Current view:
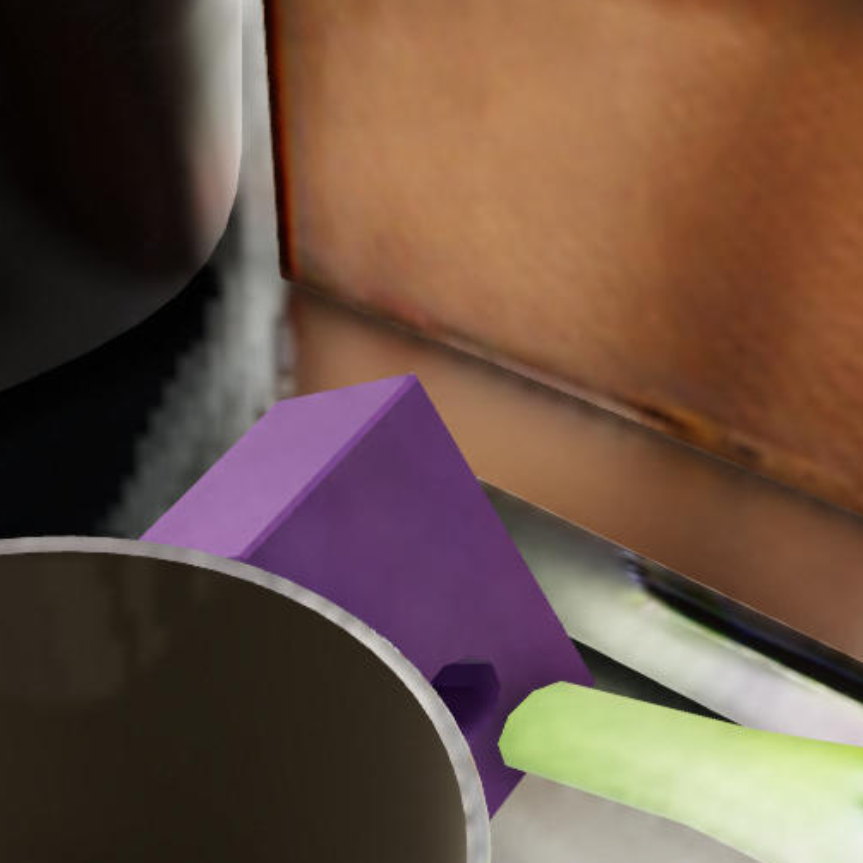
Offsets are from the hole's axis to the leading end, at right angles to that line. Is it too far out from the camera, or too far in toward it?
Too far out from the camera, 6.6 mm.
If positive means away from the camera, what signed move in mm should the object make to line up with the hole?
-6.6 mm
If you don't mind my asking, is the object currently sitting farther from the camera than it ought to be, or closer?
farther
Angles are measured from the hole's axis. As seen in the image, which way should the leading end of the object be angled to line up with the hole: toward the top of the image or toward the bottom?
bottom
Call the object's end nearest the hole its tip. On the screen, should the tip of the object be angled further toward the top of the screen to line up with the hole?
No
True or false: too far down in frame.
True
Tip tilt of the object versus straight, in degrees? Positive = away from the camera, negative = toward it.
+7°
